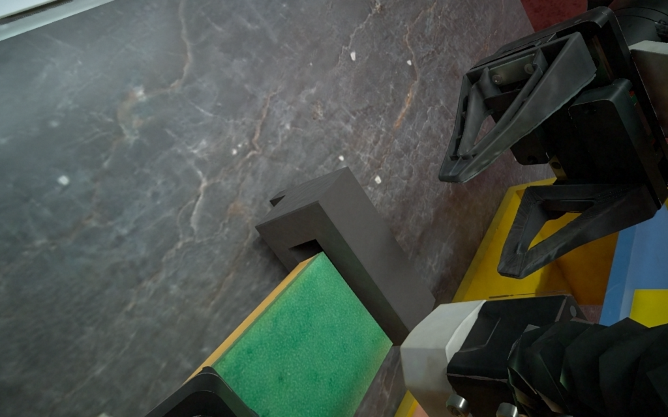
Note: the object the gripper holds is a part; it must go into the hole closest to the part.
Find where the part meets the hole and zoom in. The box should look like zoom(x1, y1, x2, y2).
zoom(200, 127, 490, 417)
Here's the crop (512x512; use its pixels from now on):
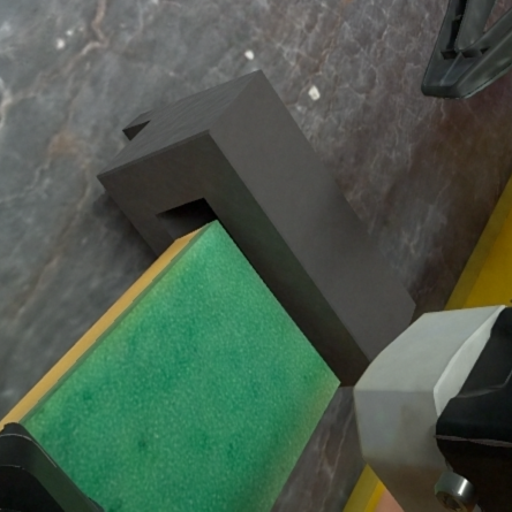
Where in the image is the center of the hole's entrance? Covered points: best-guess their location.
(237, 285)
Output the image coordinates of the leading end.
(258, 308)
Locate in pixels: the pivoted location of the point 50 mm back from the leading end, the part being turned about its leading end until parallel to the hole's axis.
(185, 436)
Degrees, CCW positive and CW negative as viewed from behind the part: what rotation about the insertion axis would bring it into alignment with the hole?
-7°
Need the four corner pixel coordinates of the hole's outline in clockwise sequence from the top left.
(154, 213), (203, 197), (319, 356), (266, 361)
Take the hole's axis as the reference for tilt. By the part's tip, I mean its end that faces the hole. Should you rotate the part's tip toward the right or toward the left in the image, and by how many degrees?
Toward the left, 5°
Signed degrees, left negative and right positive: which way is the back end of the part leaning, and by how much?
-5°
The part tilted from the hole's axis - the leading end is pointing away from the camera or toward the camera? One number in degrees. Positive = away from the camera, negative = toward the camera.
0
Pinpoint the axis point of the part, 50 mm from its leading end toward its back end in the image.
(172, 425)
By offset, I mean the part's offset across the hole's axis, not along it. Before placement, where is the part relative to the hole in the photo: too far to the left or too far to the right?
It's too far to the right.
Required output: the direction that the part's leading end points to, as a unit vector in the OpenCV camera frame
[0.50, -0.49, 0.71]
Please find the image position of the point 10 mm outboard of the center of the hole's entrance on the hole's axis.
(224, 306)
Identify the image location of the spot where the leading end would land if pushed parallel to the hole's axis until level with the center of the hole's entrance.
(264, 298)
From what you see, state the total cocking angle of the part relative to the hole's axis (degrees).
5°
